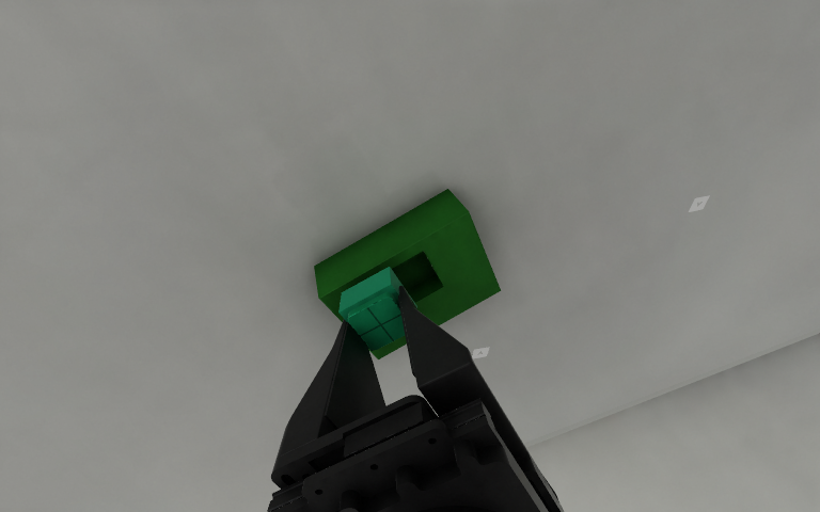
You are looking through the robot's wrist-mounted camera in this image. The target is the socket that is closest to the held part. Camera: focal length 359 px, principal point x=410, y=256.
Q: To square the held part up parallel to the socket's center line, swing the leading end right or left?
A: left

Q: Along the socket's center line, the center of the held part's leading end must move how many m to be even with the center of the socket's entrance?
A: 0.0111 m

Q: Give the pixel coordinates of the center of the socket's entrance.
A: x=409, y=283

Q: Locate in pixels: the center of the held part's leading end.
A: x=380, y=299

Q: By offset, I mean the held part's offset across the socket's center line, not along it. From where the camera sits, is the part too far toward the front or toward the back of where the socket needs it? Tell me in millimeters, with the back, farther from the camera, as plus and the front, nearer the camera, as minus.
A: -7.7 mm

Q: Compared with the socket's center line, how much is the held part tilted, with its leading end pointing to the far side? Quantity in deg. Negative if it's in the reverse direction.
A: 12

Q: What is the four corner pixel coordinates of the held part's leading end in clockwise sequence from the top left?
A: x=341, y=292, x=389, y=266, x=417, y=306, x=371, y=330

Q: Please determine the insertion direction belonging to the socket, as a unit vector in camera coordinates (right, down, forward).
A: [-0.29, -0.56, 0.77]

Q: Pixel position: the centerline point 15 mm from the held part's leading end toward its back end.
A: x=380, y=314

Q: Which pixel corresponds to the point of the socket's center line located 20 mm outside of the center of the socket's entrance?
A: x=419, y=304

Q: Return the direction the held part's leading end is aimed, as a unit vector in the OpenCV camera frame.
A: [-0.09, -0.45, 0.89]

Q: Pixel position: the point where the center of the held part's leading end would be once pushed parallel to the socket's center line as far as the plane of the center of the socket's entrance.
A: x=375, y=287

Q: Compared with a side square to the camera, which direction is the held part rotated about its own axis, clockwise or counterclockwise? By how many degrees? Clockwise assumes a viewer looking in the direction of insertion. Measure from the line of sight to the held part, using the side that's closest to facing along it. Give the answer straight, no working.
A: 30 degrees counterclockwise
